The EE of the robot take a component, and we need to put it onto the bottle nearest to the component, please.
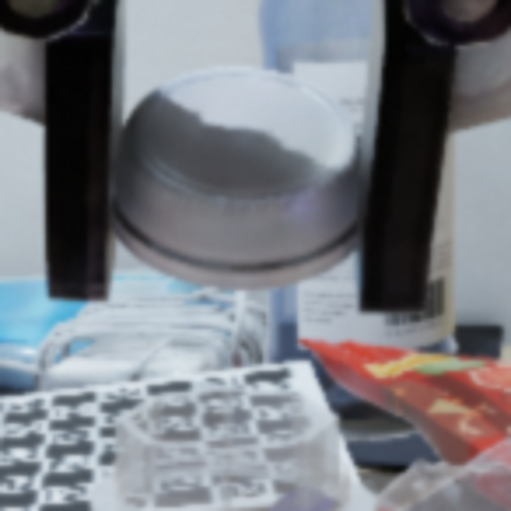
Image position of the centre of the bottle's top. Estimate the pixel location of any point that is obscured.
(226, 416)
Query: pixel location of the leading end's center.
(237, 210)
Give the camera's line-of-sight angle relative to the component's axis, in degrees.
48
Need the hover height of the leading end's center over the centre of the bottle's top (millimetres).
20
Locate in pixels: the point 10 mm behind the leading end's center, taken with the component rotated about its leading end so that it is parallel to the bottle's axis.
(236, 122)
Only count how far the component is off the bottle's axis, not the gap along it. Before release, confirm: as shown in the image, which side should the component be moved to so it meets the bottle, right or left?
Left
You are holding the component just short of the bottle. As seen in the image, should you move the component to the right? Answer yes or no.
No
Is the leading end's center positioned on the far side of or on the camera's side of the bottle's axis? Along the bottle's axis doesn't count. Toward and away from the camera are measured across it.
Far side
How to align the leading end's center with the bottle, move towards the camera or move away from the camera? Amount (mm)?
15 mm towards
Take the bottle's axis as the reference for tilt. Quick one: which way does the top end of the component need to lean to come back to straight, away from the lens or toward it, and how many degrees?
Away from the lens, 31°
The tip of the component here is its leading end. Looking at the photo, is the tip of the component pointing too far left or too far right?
It's pointing too far left.
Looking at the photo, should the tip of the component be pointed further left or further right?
It should be pointed further right.
